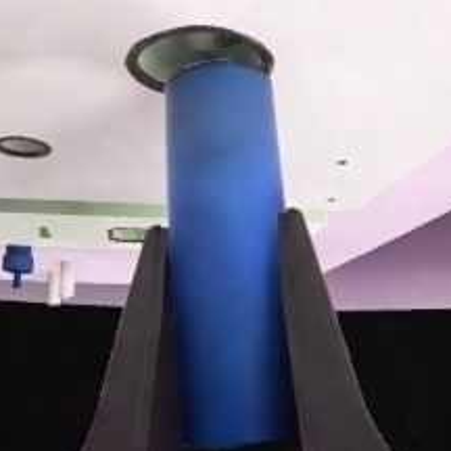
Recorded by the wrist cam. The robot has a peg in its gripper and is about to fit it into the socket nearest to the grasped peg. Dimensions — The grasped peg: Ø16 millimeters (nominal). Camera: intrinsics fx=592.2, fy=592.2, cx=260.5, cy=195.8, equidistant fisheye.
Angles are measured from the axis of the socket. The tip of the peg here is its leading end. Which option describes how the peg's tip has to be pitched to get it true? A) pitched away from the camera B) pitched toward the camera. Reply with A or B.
B
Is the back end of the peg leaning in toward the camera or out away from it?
toward
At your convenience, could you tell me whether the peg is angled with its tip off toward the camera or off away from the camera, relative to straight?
Away
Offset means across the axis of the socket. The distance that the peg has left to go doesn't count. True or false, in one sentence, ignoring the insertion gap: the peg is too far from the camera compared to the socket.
True, it is too far from the camera.
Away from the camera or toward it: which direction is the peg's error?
Away from the camera.
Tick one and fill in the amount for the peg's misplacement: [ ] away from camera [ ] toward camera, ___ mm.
Away from camera, 1.7 mm
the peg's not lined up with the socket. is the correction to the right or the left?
to the left
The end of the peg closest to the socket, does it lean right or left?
It leans left.
